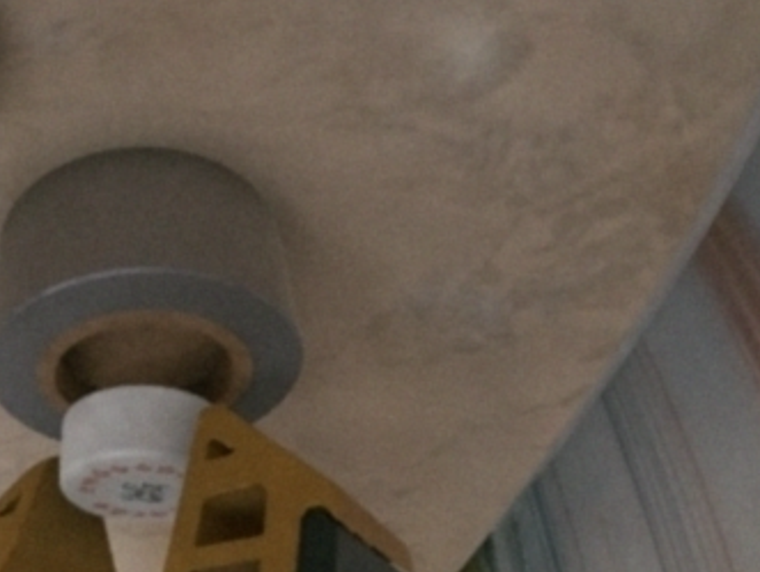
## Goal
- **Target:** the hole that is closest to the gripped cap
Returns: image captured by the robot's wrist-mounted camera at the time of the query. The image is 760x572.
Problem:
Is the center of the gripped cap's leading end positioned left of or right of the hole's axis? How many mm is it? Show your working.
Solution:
Leading end at (145, 429), hole at (144, 379)
Gap along the axis ≈ 8.9 mm
Pushed straight in, it lands at (143, 389)
Its miss has a component of 2.0 px left
Scale that way ≈ 5.26 px/mm
Offset = 2.0 / 5.26 = 0.4 mm
Answer: 0.4 mm left
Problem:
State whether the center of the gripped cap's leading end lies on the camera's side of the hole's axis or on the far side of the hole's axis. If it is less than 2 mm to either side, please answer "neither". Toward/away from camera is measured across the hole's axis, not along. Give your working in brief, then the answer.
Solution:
Leading end at (145, 429), hole at (144, 379)
Gap along the axis ≈ 8.9 mm
Pushed straight in, it lands at (143, 389)
Its miss has a component of 10.4 px away from the camera
Scale that way ≈ 2.9 px/mm
Offset = 10.4 / 2.9 = 3.6 mm
Answer: Far side
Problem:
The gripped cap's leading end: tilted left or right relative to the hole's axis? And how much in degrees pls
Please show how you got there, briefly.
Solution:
Leading end at (145, 429)
10 mm back along its center line: (143, 478)
If it were straight, that would be at (147, 477)
The difference has a component of 4.1 px left
At about 5.59 px/mm, that's 4.1 / 5.59 = 0.7 mm
Its tail end leans asin(0.7 / 10) = 4° that way, so its leading end points right
Answer: 4° right
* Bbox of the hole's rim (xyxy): [54, 322, 235, 424]
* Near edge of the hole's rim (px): (142, 322)
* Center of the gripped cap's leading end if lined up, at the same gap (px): (146, 419)
